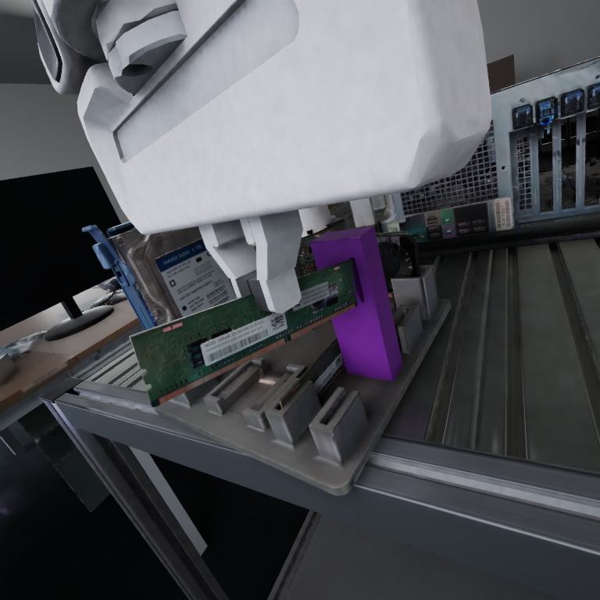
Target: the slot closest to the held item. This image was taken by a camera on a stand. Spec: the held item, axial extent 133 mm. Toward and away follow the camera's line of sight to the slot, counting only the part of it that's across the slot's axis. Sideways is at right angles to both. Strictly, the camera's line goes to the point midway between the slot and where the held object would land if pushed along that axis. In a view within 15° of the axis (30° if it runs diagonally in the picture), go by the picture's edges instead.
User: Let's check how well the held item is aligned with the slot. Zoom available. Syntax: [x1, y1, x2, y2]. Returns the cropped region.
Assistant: [210, 260, 410, 460]
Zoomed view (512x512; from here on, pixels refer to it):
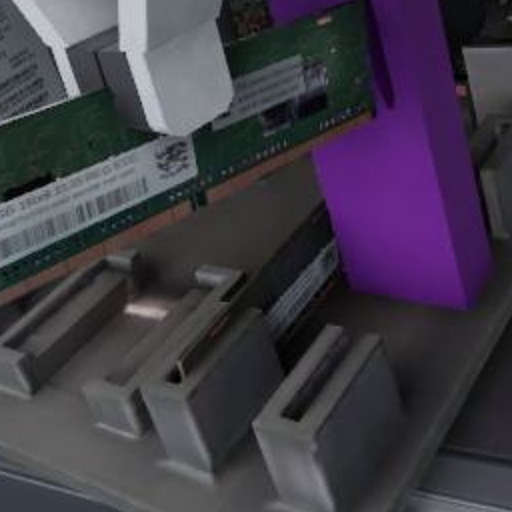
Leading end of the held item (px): (368,58)
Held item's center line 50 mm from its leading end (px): (223,119)
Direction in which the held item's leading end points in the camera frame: [0.72, -0.29, 0.63]
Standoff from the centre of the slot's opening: 4.1 mm
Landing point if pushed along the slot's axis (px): (375,51)
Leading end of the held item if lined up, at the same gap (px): (369,59)

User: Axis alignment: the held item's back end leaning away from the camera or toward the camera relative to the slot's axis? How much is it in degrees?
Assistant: Away, 1 degree
